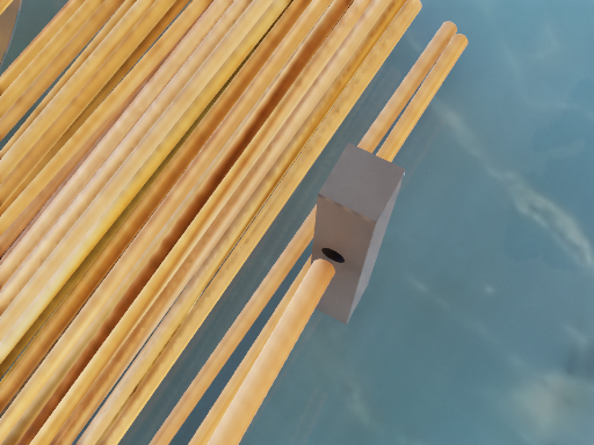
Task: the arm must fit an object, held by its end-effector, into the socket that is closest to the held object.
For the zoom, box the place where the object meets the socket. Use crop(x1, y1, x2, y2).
crop(260, 230, 390, 360)
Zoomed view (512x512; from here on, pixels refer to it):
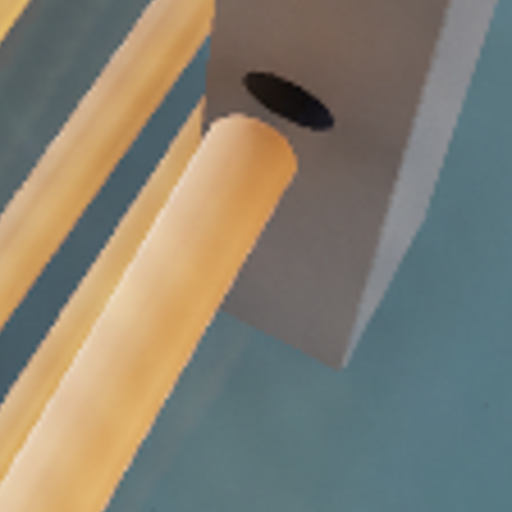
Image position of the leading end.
[256, 144]
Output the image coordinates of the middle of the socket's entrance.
[288, 101]
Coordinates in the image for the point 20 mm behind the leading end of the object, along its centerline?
[139, 345]
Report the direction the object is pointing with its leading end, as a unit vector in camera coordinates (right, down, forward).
[0.44, -0.69, 0.57]
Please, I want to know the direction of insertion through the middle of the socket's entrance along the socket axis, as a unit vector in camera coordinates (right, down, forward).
[0.48, -0.80, 0.37]
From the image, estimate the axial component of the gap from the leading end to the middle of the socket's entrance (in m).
0.004 m
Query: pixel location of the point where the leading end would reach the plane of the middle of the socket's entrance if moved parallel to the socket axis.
[280, 100]
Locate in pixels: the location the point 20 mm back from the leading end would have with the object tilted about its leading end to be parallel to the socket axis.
[129, 366]
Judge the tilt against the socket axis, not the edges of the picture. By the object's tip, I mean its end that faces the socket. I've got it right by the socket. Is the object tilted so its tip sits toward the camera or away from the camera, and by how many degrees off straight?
Tip away from the camera, 13°
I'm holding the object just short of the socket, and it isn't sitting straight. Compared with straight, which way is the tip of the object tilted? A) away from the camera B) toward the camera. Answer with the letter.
A
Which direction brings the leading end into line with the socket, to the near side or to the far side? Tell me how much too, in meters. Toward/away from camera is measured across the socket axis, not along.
Near side, 0.001 m
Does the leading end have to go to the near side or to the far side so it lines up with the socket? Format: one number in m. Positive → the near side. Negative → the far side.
0.001
